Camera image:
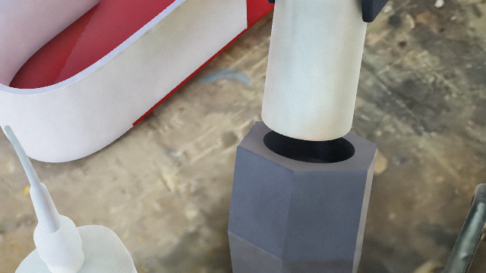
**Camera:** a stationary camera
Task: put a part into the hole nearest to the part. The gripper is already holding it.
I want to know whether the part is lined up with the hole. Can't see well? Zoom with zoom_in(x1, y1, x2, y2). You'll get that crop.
zoom_in(190, 0, 430, 240)
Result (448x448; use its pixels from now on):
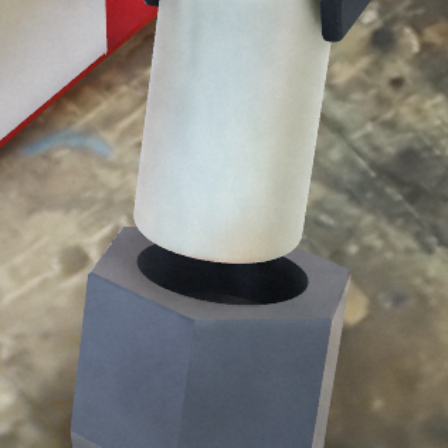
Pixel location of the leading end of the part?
(216, 233)
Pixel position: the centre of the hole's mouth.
(222, 270)
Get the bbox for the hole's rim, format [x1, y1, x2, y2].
[136, 238, 308, 305]
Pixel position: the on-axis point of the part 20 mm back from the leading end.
(229, 137)
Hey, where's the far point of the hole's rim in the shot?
(226, 240)
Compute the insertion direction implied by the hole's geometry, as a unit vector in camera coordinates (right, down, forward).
[-0.11, 0.92, 0.37]
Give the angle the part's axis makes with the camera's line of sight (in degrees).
68.4°
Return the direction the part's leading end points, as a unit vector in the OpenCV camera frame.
[-0.10, 0.92, 0.38]
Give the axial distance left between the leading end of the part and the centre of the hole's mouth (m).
0.0072 m
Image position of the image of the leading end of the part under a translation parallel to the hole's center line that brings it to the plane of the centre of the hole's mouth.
(211, 267)
